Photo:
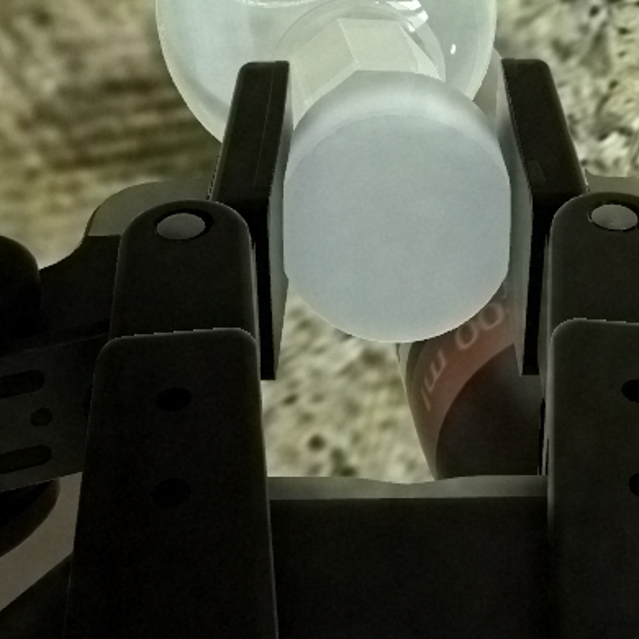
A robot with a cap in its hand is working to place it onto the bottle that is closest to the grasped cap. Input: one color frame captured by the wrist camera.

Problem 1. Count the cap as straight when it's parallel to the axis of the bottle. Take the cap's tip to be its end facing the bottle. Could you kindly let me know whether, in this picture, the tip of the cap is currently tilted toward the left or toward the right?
The tip is tilted toward the right.

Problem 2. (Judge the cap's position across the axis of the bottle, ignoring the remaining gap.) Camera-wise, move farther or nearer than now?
Farther

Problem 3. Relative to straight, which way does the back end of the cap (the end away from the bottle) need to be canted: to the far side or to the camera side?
Far side
